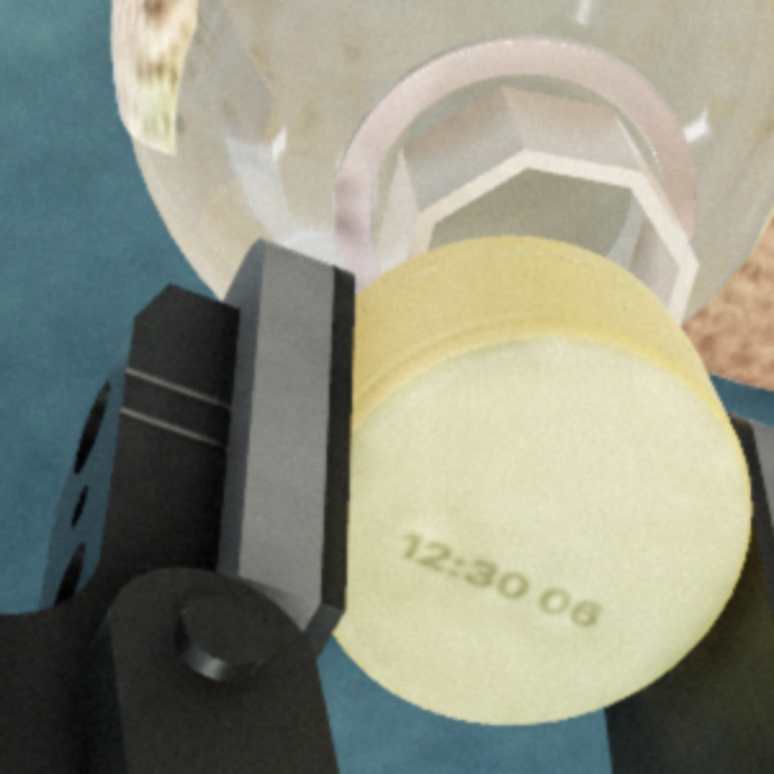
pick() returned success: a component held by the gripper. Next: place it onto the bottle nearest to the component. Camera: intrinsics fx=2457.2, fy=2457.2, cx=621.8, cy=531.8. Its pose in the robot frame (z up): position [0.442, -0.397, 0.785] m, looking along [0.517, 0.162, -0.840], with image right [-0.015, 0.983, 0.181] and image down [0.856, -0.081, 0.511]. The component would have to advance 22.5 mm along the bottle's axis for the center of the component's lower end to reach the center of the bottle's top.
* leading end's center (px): x=498, y=430
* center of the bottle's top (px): x=545, y=294
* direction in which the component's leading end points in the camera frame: [-0.19, -0.47, 0.86]
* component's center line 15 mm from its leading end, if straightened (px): x=529, y=536
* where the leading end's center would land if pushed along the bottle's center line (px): x=459, y=295
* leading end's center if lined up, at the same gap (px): x=593, y=427

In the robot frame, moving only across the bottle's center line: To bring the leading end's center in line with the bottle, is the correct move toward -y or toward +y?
+y

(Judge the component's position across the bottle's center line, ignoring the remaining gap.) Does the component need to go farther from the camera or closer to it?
Farther from the camera, by 2.3 mm.

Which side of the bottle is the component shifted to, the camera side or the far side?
The camera side, 2.3 mm.

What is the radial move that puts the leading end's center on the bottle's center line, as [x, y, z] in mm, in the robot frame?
[0.4, 7.0, 0.0]

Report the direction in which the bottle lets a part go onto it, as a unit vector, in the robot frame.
[0.00, 0.00, -1.00]

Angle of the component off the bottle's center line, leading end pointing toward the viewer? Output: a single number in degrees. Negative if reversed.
-2

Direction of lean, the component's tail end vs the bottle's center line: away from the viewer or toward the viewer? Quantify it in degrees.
toward, 2°

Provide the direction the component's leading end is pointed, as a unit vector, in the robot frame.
[0.05, -0.01, -1.00]

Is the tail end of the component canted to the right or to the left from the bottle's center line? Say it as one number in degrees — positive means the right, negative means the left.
1
